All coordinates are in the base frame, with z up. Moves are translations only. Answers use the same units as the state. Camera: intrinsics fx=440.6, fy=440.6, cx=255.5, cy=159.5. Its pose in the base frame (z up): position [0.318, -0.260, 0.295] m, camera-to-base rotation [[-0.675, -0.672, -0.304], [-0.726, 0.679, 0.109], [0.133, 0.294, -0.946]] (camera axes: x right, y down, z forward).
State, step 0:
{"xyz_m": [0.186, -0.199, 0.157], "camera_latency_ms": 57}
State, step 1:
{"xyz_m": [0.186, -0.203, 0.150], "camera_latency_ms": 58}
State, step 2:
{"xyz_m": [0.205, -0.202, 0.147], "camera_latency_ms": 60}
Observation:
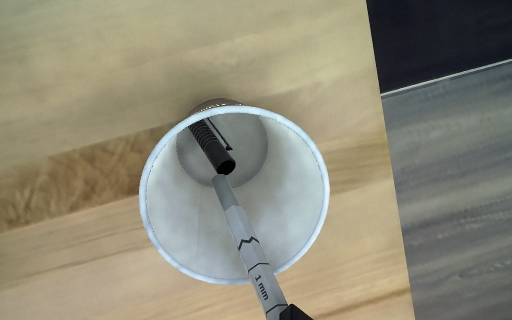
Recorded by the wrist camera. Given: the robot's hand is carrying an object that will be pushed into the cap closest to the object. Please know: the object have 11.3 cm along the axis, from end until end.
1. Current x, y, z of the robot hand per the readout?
[0.205, -0.202, 0.147]

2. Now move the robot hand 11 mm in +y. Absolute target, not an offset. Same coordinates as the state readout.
[0.205, -0.191, 0.147]

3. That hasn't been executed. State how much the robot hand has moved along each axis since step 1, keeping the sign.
[0.019, 0.001, -0.003]

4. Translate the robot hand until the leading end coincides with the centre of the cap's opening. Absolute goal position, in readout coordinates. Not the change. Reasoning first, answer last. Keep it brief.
Now at [0.205, -0.202, 0.147]
Move by [0.001, -0.007, -0.006]
x: 0.205 + 0.001 = 0.206
y: -0.202 - 0.007 = -0.209
z: 0.147 - 0.006 = 0.141
So: [0.206, -0.209, 0.141]
